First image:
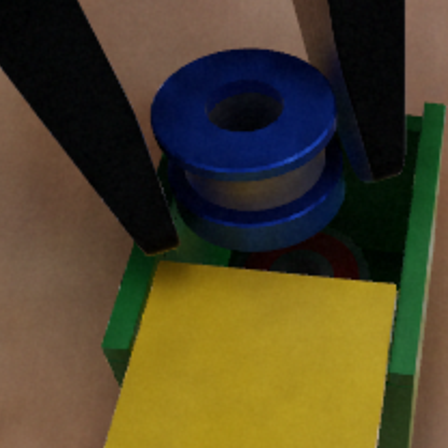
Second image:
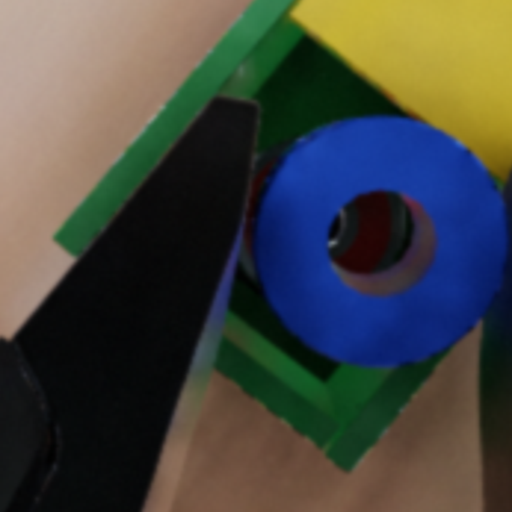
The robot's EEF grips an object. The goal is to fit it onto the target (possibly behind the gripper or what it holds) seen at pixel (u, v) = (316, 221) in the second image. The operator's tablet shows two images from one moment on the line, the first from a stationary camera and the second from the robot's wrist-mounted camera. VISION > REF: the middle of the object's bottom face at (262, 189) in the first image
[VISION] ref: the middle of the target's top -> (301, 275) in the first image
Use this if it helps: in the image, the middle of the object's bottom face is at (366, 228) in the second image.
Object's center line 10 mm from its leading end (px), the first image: (250, 131)
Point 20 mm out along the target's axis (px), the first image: (291, 188)
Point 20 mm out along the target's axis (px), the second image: (326, 219)
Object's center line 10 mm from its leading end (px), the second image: (377, 238)
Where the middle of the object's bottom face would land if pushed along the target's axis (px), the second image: (349, 228)
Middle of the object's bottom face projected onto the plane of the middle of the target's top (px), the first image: (276, 282)

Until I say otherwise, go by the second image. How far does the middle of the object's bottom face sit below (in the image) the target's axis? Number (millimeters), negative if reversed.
0.8

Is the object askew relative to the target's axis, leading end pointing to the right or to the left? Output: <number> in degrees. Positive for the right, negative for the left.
0

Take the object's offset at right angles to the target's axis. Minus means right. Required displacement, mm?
3.4 mm

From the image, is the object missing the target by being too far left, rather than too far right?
No

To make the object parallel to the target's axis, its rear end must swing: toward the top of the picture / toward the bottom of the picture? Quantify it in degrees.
5 degrees up

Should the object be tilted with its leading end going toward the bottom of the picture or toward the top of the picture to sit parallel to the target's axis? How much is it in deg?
5 degrees down
